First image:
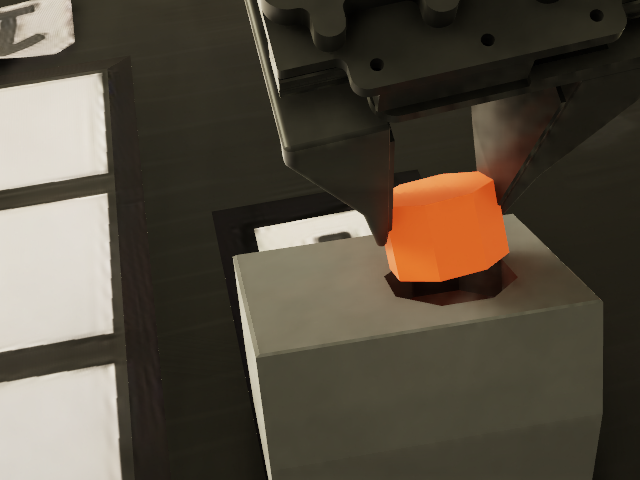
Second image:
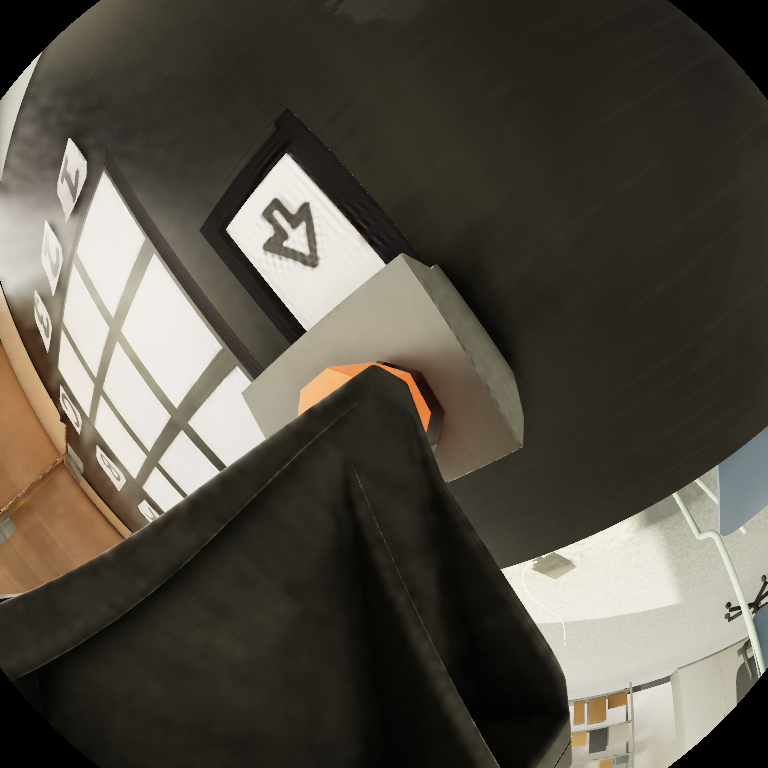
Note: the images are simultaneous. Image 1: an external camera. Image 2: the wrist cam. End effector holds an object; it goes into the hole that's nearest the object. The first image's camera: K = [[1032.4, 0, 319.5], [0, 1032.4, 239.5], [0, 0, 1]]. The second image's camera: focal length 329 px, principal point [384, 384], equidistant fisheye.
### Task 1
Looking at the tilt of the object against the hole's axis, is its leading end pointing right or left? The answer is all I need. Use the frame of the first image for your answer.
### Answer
right
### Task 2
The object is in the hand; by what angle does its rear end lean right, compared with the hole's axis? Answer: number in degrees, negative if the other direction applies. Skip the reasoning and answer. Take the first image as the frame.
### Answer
-8
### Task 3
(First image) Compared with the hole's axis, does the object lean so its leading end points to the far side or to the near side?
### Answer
near side
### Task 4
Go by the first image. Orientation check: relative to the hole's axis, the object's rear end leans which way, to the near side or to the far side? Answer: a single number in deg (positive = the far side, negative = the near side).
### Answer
6
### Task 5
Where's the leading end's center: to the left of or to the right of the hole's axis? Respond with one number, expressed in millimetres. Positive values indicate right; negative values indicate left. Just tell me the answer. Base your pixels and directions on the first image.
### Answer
-0.1
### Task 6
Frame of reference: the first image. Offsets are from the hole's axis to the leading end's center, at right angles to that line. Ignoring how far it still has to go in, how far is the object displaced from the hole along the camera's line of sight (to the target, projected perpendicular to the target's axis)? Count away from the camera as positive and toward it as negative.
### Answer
+1.5 mm
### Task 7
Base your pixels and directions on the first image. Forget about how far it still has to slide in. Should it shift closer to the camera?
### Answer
Yes
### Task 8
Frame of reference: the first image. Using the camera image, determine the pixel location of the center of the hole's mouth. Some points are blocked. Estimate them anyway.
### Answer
[449, 276]
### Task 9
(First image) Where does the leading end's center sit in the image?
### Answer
[448, 261]
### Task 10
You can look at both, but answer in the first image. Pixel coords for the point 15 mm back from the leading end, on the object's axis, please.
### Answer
[437, 206]
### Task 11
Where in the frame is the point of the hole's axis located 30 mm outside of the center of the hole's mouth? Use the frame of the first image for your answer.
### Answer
[444, 167]
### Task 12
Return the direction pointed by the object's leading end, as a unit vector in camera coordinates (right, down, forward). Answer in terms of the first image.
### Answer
[0.22, 0.94, 0.25]
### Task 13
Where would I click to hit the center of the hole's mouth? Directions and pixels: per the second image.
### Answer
[389, 417]
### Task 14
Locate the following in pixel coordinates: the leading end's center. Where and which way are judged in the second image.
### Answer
[382, 415]
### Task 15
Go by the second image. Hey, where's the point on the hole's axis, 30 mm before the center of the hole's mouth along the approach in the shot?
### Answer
[337, 452]
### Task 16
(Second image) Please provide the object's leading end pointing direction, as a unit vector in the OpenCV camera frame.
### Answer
[0.55, -0.12, 0.83]
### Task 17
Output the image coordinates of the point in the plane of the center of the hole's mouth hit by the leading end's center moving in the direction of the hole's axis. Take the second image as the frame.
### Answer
[387, 412]
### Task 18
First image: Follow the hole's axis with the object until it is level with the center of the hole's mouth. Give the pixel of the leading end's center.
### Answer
[449, 274]
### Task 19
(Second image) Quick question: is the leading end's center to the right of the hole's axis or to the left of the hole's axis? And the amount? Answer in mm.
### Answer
left, 0.6 mm
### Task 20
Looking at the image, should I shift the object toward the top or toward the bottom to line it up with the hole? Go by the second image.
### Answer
Shift it toward the bottom of the image.
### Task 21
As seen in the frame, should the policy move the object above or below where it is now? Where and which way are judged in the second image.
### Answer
Below
